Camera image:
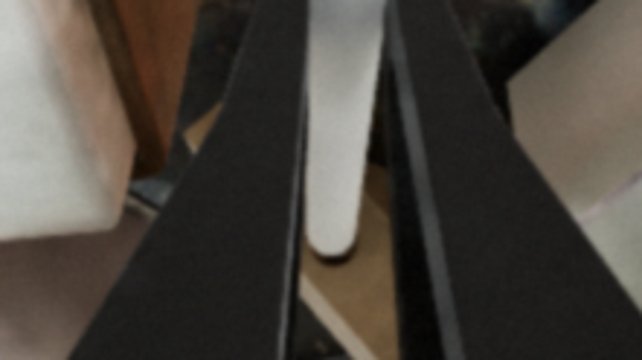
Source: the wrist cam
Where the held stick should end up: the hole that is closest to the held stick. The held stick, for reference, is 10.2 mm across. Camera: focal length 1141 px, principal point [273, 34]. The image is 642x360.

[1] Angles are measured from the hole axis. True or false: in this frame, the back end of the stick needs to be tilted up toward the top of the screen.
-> False

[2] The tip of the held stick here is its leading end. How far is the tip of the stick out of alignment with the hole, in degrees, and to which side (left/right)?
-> 4 degrees, left

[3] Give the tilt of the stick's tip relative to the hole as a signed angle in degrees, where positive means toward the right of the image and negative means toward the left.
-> -4°
